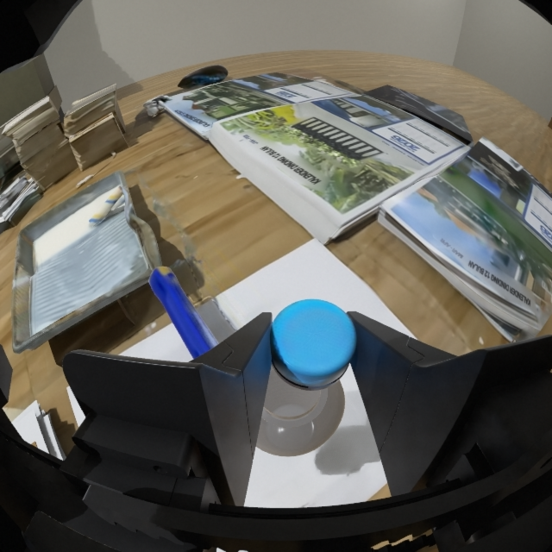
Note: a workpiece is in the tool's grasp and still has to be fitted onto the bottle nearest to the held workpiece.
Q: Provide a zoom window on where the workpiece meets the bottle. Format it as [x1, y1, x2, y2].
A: [170, 280, 390, 500]
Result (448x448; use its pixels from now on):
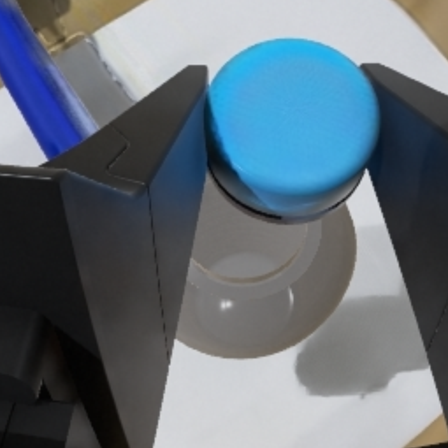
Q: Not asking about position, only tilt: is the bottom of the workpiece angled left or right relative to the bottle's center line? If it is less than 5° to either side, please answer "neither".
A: neither
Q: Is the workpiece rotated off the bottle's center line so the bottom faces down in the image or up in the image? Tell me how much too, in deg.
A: down, 7°
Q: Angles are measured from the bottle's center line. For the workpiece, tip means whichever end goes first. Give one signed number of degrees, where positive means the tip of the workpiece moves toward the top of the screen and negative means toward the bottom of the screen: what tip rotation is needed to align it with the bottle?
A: 7
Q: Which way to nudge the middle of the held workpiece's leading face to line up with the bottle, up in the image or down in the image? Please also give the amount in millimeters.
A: down, 12 mm
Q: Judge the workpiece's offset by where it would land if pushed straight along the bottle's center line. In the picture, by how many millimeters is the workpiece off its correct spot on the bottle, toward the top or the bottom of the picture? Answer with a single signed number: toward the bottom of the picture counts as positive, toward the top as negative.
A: -12 mm
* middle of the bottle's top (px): x=241, y=213
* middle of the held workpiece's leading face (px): x=285, y=147
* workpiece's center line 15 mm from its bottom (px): x=294, y=110
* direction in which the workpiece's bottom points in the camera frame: [0.00, 0.66, 0.75]
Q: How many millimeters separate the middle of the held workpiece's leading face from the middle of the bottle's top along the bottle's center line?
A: Can't tell exactly from nearly end-on: about 0 to 10 mm. A side view would settle it.
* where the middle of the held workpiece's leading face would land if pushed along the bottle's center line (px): x=283, y=154
